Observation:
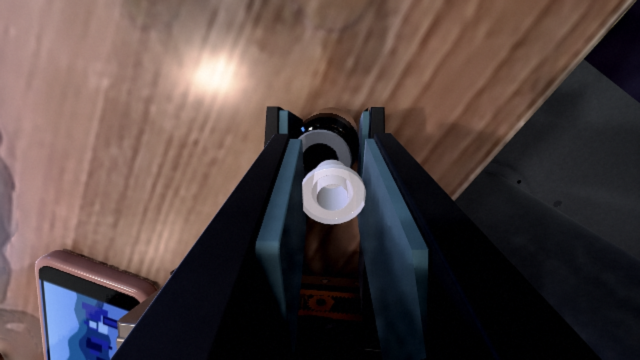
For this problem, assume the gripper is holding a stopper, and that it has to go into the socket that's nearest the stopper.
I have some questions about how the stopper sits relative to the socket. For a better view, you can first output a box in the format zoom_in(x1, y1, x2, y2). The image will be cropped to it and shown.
zoom_in(280, 120, 380, 220)
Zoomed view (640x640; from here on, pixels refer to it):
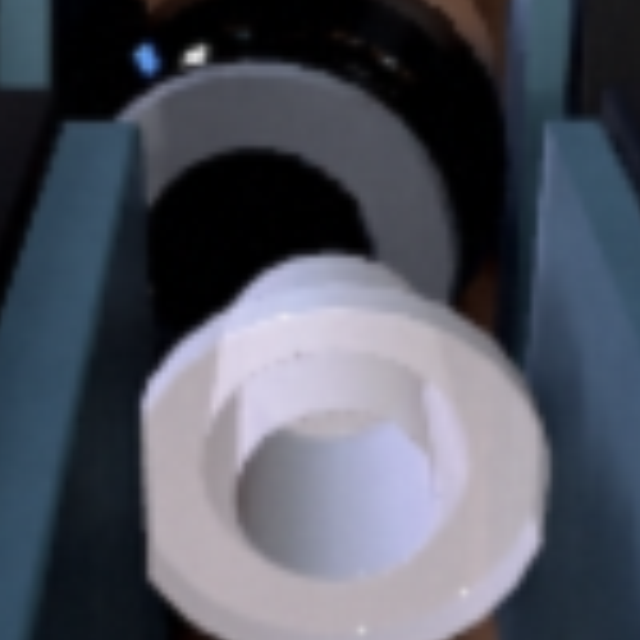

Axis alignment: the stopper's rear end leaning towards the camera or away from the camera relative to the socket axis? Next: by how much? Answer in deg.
7 degrees away

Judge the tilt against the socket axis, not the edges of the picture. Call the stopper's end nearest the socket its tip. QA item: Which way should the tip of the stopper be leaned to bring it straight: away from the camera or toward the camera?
The tip should be leaned 7° away from the camera.

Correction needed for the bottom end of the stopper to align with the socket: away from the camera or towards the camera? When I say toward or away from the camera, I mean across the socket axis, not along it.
Towards

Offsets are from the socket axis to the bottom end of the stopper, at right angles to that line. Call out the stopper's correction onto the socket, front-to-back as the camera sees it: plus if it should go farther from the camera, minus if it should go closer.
-1.9 mm

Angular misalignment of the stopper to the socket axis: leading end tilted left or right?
Left

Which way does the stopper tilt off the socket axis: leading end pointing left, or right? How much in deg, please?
8 degrees left
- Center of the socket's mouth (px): (256, 268)
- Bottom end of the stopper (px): (328, 351)
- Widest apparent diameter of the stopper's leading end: 220 px
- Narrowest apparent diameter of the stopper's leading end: 192 px
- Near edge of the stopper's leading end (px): (361, 255)
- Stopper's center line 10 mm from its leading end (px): (335, 468)
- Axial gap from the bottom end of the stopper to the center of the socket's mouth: 2.9 mm
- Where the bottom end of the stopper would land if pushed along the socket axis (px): (332, 331)
